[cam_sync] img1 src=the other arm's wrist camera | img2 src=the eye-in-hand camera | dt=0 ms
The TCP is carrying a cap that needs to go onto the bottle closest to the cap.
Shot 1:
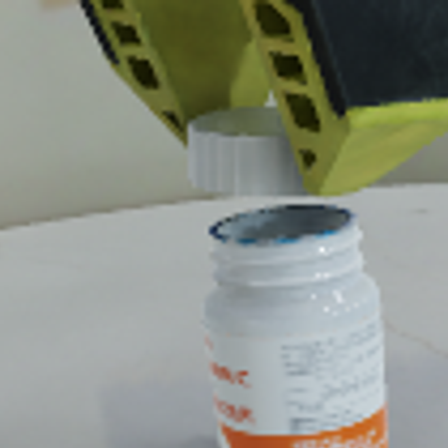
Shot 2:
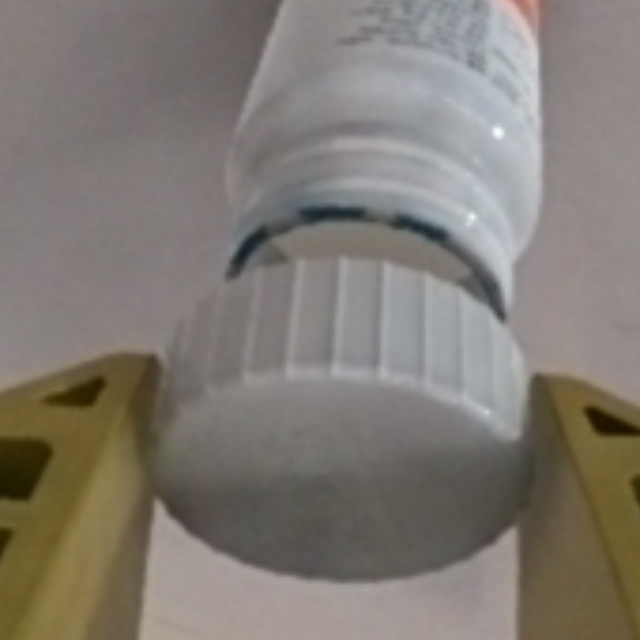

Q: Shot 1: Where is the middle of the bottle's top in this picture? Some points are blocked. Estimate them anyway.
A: x=282, y=221
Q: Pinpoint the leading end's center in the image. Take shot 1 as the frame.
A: x=278, y=177
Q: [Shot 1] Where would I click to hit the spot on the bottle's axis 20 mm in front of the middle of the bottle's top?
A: x=275, y=146
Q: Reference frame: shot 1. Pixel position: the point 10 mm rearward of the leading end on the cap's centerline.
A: x=278, y=139
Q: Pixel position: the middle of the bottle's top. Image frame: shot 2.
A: x=362, y=312
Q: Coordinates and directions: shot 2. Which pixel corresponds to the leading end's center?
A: x=344, y=387
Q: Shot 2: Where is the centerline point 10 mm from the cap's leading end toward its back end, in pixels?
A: x=340, y=457
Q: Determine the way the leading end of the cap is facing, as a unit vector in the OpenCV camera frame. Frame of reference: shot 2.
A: [0.03, -0.66, 0.75]
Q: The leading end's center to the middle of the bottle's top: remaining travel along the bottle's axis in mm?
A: 11.7 mm
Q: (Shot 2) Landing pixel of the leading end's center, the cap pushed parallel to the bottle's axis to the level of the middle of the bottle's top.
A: x=357, y=310
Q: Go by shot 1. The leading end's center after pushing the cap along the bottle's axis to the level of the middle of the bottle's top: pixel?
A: x=282, y=220
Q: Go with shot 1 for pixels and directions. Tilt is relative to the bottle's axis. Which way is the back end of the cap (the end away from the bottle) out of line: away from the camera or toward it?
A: Toward it
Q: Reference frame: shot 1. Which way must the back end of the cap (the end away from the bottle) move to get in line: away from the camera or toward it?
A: Away from the camera
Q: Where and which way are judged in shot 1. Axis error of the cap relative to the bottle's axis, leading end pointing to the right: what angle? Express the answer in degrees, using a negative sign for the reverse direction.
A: -6
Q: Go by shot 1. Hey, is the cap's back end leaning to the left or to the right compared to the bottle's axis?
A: Right
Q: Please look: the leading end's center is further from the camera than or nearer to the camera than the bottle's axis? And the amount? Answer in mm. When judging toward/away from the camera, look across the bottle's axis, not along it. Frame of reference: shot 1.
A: Further, 0.7 mm
